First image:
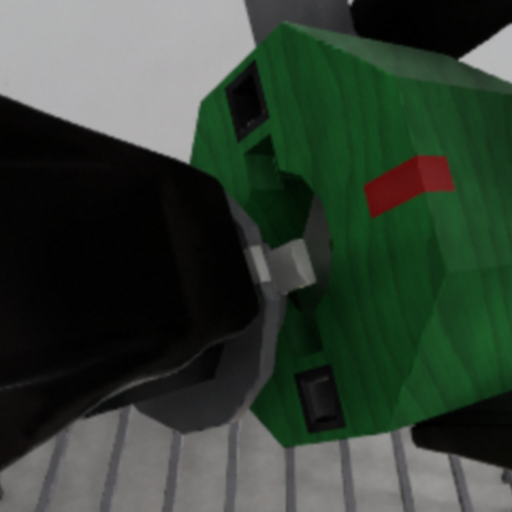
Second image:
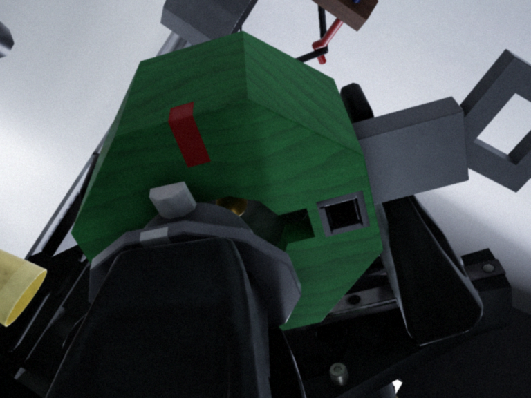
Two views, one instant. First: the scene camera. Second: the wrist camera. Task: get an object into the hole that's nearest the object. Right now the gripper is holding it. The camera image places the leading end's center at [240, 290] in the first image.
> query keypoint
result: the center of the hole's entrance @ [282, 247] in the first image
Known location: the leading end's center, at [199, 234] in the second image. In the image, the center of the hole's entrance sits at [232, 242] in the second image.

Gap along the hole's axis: 5 mm
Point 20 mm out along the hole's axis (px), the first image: [174, 255]
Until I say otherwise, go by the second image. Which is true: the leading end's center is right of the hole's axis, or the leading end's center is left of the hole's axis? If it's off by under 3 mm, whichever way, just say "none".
Left
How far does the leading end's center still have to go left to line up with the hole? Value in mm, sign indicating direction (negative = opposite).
-7
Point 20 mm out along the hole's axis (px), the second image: [233, 307]
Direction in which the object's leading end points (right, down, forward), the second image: [-0.03, -0.74, 0.67]
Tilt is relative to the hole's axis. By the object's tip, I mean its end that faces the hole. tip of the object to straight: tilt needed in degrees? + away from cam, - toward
+12.4°
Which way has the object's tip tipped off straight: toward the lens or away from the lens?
Toward the lens, by 12.4°.
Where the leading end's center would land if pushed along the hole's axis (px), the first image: [263, 287]
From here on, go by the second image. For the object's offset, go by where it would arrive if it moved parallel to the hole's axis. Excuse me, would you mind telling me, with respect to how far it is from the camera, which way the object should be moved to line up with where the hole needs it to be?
Farther from the camera
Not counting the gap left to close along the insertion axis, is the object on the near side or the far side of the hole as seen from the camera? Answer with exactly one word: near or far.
near
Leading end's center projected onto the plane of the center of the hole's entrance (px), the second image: [200, 221]
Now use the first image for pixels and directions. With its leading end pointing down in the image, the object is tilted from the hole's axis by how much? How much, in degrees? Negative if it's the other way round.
-1.8
